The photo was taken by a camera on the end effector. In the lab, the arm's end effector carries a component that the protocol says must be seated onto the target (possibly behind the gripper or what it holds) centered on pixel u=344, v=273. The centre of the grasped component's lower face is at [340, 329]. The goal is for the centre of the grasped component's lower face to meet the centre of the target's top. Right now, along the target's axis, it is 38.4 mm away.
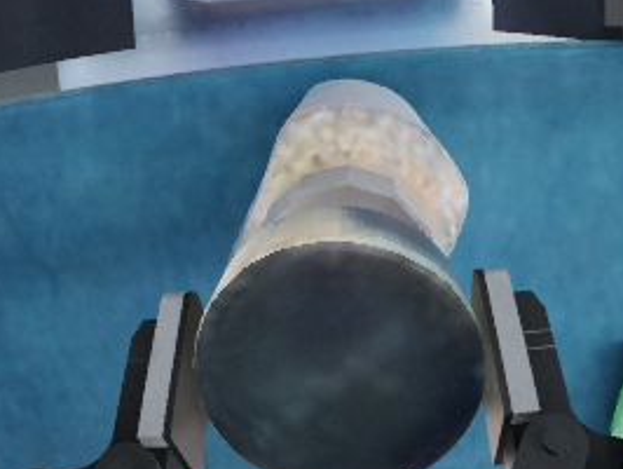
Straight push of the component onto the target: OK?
Yes. It's lined up and straight, so push it straight on.

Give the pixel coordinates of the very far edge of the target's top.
[341, 356]

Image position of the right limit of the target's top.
[437, 275]

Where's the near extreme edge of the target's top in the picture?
[346, 180]

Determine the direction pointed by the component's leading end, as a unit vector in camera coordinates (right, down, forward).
[-0.01, -0.31, 0.95]

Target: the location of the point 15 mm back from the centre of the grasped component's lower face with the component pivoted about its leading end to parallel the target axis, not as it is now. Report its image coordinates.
[339, 358]

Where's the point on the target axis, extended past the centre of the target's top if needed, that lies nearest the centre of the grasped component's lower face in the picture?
[342, 331]

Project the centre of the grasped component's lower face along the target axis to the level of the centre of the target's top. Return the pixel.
[342, 271]
